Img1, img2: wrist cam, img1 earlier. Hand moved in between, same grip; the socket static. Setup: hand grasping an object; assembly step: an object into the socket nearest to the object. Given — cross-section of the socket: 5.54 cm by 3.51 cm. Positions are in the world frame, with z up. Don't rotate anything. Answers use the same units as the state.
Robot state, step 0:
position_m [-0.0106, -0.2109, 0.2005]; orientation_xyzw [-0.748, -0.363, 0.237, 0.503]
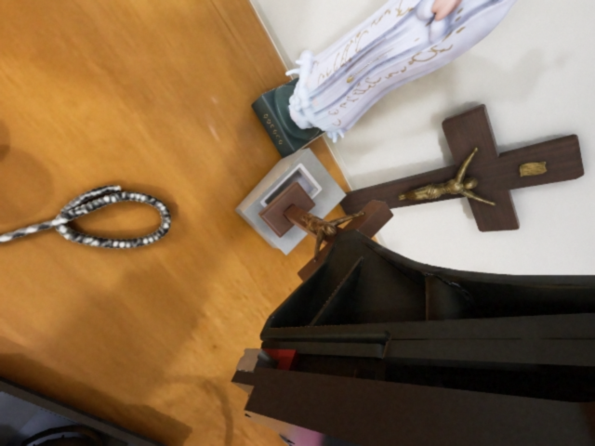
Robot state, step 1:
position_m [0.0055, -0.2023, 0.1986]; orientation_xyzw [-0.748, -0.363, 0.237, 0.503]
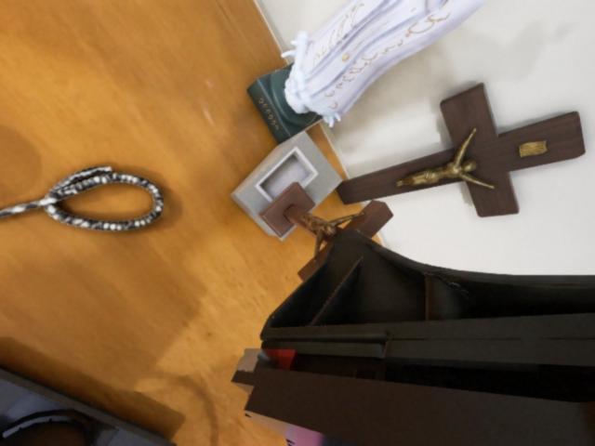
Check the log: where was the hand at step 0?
[-0.0106, -0.2109, 0.2005]
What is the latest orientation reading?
[-0.748, -0.363, 0.237, 0.503]
